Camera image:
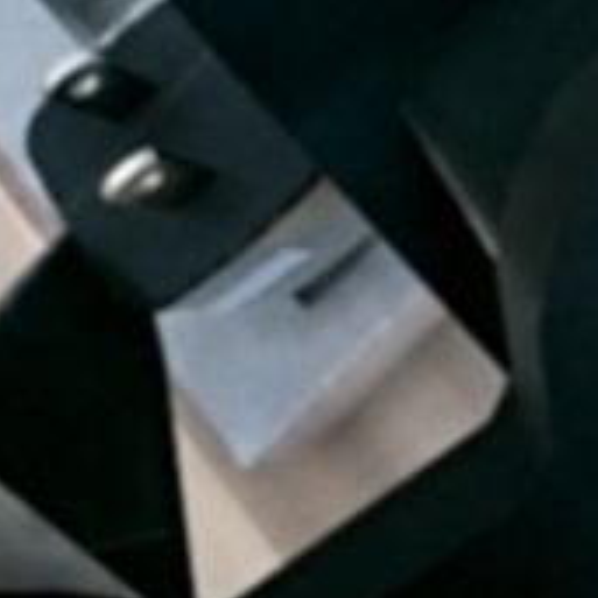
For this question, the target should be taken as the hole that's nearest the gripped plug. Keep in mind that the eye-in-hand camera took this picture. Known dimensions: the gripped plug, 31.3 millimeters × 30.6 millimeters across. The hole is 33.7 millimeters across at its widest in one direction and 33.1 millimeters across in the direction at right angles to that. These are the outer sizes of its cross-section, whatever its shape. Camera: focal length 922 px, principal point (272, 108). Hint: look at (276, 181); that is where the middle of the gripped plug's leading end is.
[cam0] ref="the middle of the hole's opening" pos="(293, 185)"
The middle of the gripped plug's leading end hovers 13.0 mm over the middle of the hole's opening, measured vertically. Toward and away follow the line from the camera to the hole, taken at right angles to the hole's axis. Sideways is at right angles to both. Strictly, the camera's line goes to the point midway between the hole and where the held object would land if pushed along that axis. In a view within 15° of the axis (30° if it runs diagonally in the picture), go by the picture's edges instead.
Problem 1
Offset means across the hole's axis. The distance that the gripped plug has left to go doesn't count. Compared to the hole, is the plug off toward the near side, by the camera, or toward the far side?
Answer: Toward the near side, 2.2 mm.

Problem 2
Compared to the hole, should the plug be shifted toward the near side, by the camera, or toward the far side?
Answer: Toward the far side, 2.2 mm.

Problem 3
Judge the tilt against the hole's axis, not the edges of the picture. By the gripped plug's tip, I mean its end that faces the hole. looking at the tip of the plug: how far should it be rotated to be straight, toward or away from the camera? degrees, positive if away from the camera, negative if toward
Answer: -3°

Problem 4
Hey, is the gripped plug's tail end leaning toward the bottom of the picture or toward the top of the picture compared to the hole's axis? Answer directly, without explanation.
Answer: Down

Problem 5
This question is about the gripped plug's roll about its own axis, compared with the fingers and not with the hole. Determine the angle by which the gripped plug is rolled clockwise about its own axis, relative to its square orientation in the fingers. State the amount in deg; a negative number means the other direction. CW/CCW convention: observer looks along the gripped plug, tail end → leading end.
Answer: 0

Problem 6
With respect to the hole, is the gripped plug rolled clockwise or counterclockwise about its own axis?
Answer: Clockwise
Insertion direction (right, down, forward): [0.36, 0.23, 0.91]
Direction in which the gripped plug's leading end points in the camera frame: [0.33, 0.18, 0.93]
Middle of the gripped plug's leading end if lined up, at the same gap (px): (265, 172)
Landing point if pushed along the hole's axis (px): (304, 193)
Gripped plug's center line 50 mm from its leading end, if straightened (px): (101, 104)
